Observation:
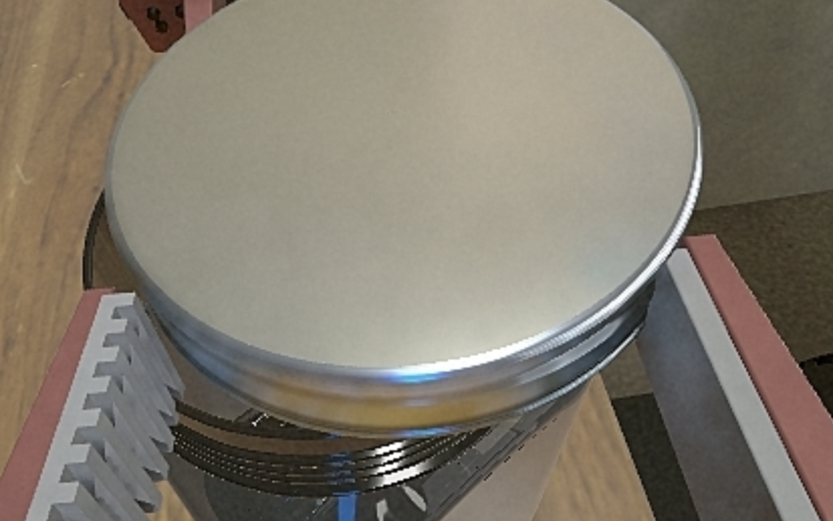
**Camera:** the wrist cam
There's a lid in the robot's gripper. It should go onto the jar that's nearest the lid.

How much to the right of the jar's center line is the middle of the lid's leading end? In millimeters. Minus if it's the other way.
13.9
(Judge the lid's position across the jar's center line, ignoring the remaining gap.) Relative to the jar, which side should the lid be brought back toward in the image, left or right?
Left
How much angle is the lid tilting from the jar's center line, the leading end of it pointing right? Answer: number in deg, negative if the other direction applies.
3
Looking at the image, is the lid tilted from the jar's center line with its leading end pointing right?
yes
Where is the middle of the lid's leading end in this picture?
(406, 188)
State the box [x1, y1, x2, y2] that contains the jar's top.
[81, 63, 560, 437]
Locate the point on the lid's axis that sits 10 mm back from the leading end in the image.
(402, 142)
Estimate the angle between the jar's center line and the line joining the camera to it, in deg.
41
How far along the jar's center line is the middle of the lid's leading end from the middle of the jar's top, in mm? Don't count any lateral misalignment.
3.9 mm
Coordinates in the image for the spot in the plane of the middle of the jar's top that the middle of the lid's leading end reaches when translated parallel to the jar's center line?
(407, 204)
